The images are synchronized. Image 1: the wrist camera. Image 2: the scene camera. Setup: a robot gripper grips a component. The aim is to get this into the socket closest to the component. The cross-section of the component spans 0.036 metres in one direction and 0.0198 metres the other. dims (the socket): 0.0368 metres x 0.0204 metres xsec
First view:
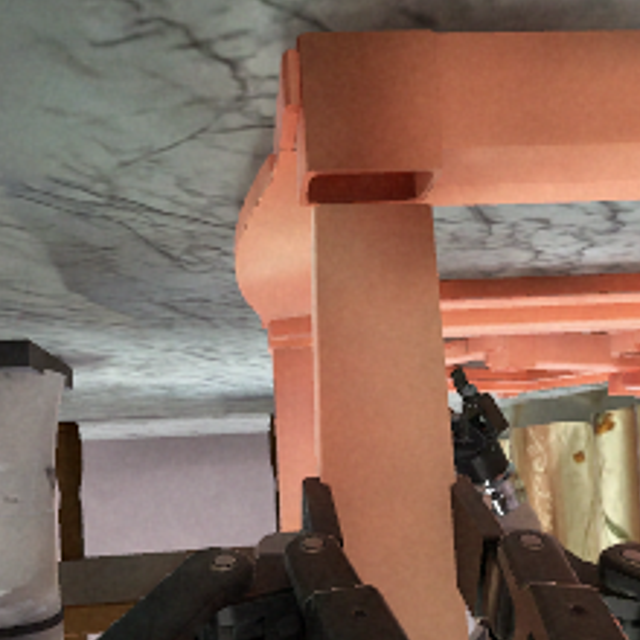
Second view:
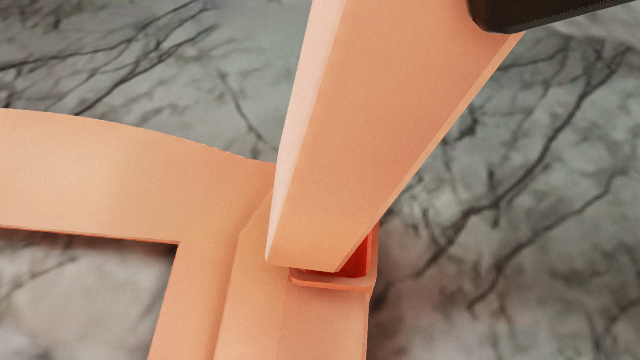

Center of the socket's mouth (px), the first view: (367, 187)
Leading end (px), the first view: (368, 224)
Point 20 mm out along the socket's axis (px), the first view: (371, 253)
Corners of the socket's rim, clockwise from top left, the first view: (310, 173), (438, 170), (418, 200), (303, 203)
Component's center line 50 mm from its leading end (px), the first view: (376, 373)
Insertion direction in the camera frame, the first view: [-0.05, -1.00, 0.03]
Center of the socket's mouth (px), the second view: (338, 214)
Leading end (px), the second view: (307, 205)
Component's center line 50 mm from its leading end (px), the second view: (359, 82)
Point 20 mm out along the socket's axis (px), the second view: (338, 182)
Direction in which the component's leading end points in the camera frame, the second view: [-0.20, 0.49, 0.85]
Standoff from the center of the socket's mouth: 8 mm
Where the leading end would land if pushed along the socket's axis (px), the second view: (309, 217)
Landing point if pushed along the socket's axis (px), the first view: (367, 199)
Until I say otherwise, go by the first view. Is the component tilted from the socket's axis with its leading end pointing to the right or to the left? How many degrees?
0°
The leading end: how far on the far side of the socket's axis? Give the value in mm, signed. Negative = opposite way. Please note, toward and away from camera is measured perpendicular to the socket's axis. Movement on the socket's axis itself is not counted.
8
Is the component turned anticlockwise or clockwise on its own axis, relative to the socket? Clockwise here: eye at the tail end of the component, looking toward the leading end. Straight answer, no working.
Anticlockwise
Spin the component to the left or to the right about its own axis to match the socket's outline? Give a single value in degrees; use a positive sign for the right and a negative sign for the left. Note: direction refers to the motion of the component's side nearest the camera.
3
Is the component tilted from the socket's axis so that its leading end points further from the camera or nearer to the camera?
Further
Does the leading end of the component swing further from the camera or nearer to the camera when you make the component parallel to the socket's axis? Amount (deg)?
Nearer, 14°
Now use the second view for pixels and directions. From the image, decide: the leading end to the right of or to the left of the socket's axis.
Left
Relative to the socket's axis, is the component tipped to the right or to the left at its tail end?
Right
